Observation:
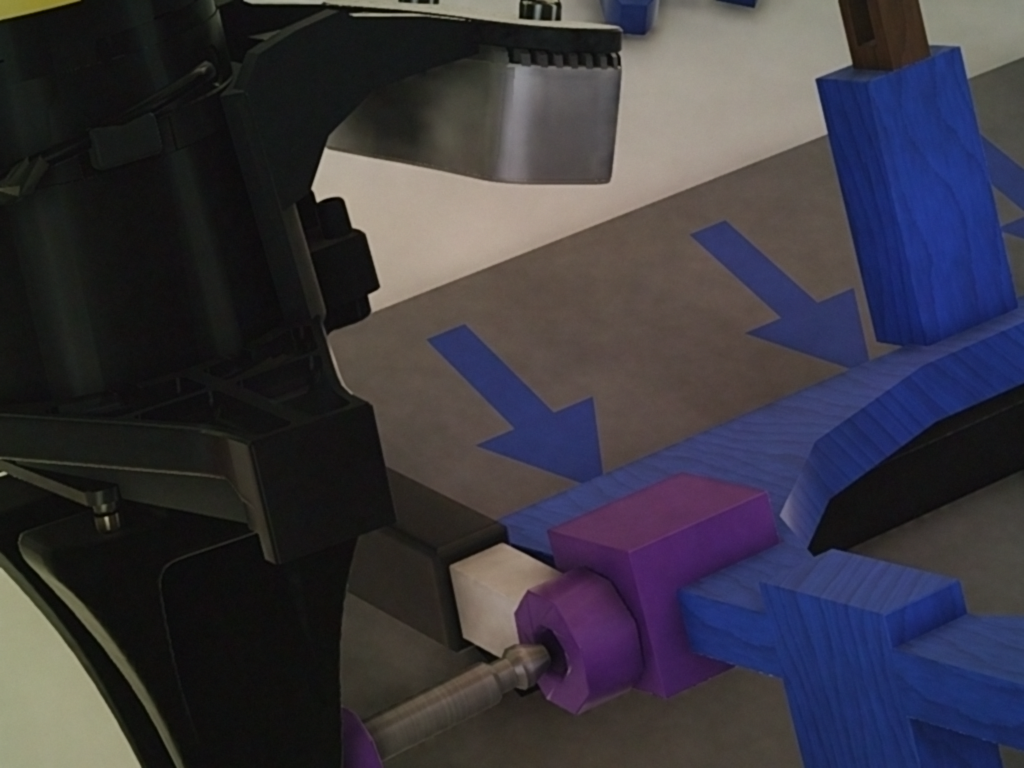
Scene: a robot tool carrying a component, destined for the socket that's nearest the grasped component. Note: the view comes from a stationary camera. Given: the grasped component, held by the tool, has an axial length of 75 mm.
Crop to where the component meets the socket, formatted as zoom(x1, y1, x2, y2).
zoom(420, 560, 600, 740)
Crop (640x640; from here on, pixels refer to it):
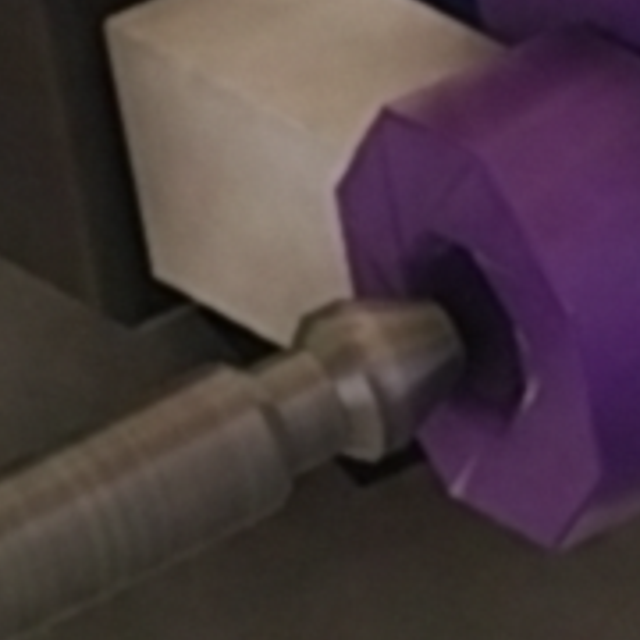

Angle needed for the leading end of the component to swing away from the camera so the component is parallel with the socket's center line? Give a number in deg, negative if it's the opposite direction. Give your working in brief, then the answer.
If it were straight, the component would be seen about 65° from end-on
It's seen about 71° from end-on
Its tail end leans 71 - 65 = 6° away from the camera, so its leading end points toward the camera
=> 6
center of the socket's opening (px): x=466, y=328
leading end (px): x=446, y=333
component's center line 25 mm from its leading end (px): x=13, y=550
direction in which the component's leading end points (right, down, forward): [0.85, -0.40, 0.35]
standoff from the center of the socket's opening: 1.1 mm
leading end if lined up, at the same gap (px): x=448, y=337
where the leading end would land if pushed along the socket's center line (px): x=464, y=325
